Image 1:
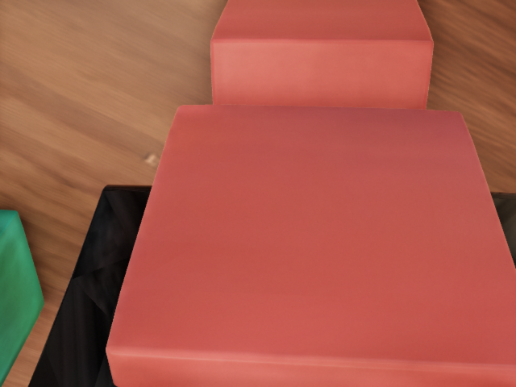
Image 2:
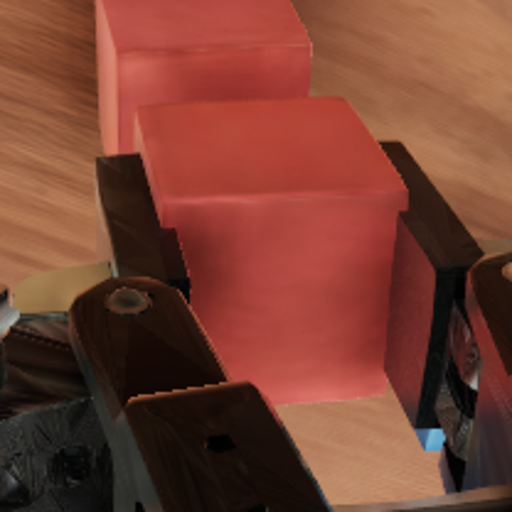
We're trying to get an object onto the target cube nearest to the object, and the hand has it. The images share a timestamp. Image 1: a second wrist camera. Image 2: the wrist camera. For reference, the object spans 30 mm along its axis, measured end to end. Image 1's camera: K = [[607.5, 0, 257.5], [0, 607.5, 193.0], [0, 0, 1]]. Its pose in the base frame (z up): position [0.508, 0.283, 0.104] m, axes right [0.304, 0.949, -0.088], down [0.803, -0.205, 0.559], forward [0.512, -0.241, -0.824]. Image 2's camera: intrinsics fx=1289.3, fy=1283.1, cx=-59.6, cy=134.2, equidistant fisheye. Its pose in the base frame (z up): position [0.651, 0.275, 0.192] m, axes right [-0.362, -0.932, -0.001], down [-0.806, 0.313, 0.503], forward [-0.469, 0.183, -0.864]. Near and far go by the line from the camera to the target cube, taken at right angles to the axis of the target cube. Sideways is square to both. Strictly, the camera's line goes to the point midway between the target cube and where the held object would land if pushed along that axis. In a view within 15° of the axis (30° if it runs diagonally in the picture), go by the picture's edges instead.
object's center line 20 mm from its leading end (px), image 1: (311, 354)
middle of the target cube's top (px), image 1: (316, 143)
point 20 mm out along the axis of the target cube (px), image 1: (314, 230)
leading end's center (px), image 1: (311, 206)
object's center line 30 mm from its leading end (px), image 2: (282, 302)
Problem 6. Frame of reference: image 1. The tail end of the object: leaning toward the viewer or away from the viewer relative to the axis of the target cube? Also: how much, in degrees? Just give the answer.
away, 8.2°
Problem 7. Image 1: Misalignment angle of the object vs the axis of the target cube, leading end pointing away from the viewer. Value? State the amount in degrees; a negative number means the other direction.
-8.2
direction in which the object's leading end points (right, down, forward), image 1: [0.06, -0.67, 0.74]
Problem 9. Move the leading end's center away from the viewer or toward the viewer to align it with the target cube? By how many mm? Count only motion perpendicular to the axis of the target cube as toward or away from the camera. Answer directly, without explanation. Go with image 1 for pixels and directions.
away, 0.3 mm
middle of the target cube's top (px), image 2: (214, 135)
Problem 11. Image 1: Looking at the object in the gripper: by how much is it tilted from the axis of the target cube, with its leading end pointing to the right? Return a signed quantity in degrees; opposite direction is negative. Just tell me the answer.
-1.1
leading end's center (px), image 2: (237, 195)
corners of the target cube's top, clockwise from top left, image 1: (206, 37), (438, 40), (409, 231), (219, 224)
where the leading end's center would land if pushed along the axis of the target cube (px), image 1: (313, 140)
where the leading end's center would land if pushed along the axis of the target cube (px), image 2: (217, 137)
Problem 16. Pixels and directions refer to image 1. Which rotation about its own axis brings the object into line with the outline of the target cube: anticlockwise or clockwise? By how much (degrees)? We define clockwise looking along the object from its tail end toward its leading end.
anticlockwise, 1.1°
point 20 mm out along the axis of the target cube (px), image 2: (240, 210)
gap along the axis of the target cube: 15.7 mm
